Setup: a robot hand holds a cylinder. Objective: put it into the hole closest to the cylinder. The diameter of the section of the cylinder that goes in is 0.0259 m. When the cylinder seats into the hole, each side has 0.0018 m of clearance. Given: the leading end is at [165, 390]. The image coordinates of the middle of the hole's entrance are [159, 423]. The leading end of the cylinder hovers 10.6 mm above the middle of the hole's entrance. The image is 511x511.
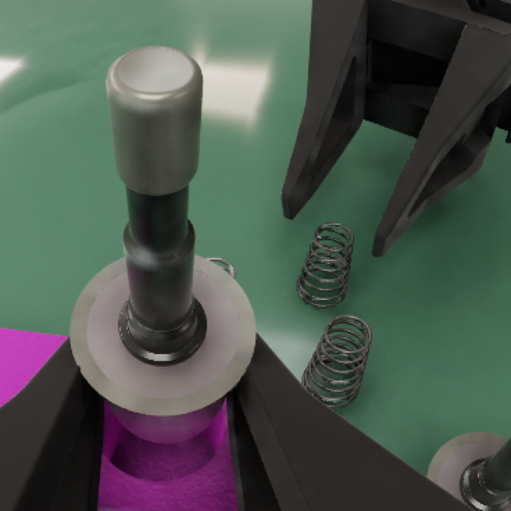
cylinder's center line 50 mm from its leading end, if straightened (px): [156, 213]
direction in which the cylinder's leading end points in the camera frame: [-0.04, 0.67, 0.74]
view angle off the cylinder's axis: 19°
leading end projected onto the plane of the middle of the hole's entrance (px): [167, 413]
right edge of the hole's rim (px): [223, 417]
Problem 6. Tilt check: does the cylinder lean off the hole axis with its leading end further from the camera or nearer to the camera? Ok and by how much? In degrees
further, 12°
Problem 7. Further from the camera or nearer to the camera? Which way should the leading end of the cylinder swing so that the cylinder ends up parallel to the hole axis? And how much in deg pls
nearer, 12°
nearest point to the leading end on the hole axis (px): [157, 400]
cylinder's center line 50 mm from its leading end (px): [160, 270]
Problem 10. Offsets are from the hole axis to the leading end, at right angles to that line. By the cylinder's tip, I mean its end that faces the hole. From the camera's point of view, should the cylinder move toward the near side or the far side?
Toward the near side.
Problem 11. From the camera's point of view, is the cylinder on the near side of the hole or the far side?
The far side.
